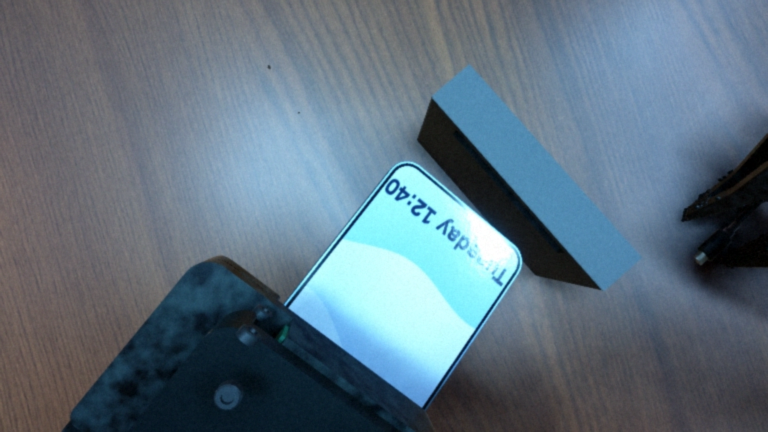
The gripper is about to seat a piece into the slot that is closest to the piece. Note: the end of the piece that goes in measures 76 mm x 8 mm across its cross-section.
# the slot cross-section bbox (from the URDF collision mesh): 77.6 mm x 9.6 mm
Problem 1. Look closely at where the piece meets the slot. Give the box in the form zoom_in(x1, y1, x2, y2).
zoom_in(260, 0, 680, 420)
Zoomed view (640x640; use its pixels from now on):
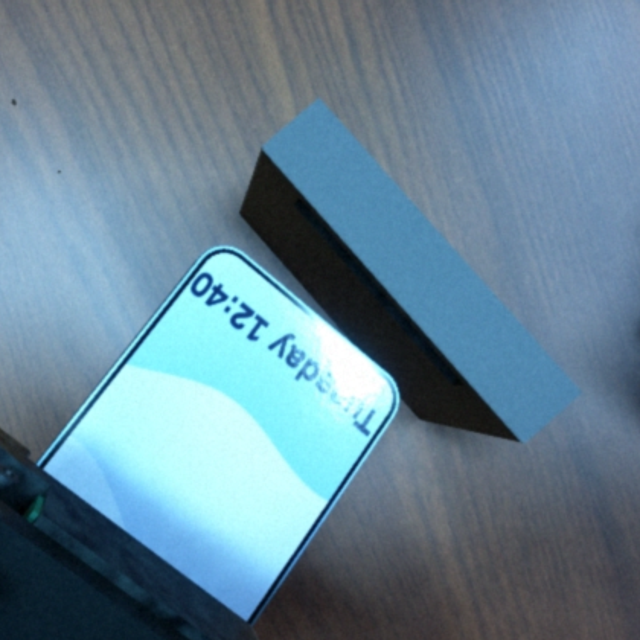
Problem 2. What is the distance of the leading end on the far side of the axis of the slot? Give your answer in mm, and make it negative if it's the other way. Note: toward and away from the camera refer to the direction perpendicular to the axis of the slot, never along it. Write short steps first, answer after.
Leading end at (312, 315), slot at (376, 292)
Gap along the axis ≈ 21.9 mm
Pushed straight in, it lands at (366, 268)
Its miss has a component of 8.7 px closer to the camera
Scale that way ≈ 0.98 px/mm
Offset = 8.7 / 0.98 = 8.9 mm
=> -8.9
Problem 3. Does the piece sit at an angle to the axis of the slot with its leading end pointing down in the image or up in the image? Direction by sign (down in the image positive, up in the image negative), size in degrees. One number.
-12
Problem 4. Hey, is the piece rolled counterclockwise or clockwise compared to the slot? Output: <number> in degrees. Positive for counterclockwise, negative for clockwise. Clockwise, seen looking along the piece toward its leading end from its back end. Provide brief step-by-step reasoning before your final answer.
Across its leading end, its midline runs from (228, 244) to (393, 383)
Matched to the slot, that would run from (225, 248) to (400, 382)
So it's rolled about 8° clockwise
=> -8
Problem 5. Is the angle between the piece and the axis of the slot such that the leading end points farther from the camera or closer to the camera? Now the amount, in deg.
Farther, 7 degrees
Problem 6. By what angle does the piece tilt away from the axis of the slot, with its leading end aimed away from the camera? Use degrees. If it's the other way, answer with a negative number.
+7
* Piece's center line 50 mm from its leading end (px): (214, 448)
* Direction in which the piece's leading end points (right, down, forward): [0.60, -0.78, 0.19]
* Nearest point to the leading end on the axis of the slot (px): (325, 337)
